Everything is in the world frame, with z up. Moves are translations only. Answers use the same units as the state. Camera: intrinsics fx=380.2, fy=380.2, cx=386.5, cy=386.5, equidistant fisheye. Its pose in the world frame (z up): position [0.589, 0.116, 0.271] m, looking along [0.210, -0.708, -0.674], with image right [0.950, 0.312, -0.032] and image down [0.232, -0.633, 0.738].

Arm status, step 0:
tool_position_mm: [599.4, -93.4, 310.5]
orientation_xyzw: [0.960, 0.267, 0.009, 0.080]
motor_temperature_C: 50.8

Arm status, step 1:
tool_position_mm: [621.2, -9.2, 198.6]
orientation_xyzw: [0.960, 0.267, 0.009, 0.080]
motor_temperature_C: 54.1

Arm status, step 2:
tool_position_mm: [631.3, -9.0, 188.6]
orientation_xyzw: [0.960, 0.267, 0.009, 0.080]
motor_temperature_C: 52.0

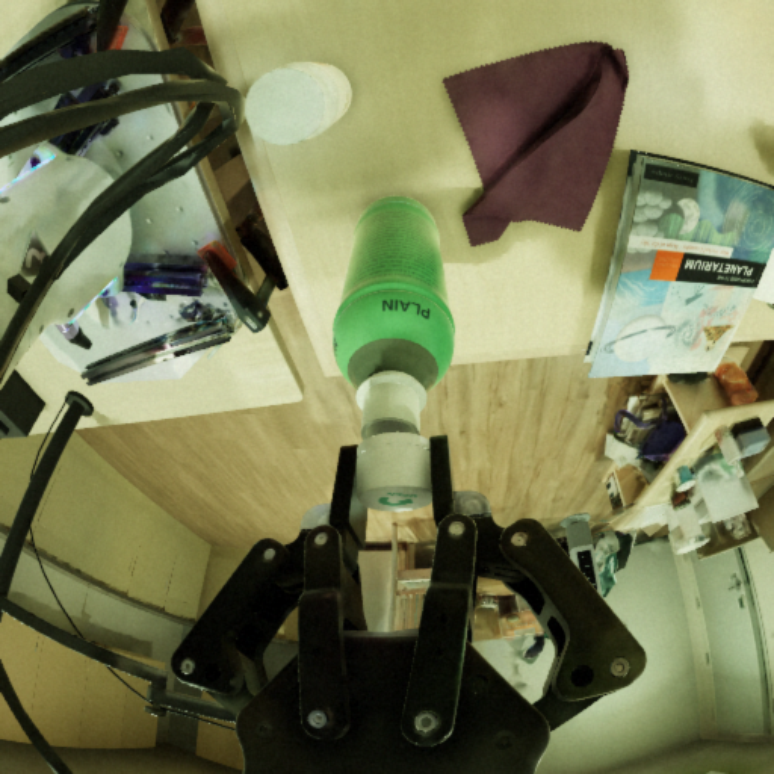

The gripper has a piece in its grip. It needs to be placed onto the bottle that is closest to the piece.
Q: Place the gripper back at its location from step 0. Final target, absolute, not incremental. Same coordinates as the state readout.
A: [599.4, -93.4, 310.5]

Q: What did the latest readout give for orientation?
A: [0.960, 0.267, 0.009, 0.080]

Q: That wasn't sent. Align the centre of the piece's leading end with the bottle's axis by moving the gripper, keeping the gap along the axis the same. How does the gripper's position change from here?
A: [-0.5, -5.8, 0.0]
